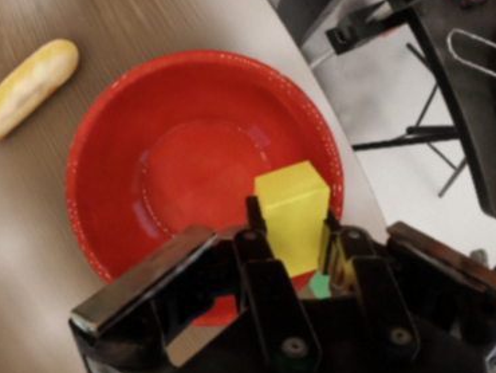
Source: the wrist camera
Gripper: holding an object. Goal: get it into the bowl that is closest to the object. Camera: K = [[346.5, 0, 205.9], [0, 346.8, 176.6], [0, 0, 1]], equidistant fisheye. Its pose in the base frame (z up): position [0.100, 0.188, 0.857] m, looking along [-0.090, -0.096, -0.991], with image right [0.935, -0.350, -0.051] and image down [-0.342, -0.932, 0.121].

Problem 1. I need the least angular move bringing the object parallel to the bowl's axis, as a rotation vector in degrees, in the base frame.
[-12, 5, 0]
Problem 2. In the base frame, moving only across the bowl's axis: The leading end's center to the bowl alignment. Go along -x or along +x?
-x
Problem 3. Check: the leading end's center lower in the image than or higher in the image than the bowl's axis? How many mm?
2 mm lower
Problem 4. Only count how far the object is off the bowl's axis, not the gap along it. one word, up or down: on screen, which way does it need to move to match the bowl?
up
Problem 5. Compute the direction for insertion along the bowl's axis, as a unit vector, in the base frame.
[0.00, 0.00, -1.00]
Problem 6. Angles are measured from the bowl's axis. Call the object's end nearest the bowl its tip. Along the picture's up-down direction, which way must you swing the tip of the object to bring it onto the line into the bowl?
Downward
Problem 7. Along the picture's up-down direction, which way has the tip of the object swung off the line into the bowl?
Upward
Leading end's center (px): (279, 204)
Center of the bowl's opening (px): (199, 198)
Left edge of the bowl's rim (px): (72, 195)
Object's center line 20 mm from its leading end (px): (285, 222)
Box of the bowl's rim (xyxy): [73, 61, 332, 318]
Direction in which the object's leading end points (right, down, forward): [0.05, -0.34, 0.94]
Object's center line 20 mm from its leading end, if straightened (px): (286, 213)
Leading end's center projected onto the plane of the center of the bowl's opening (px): (277, 201)
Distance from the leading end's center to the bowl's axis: 42 mm
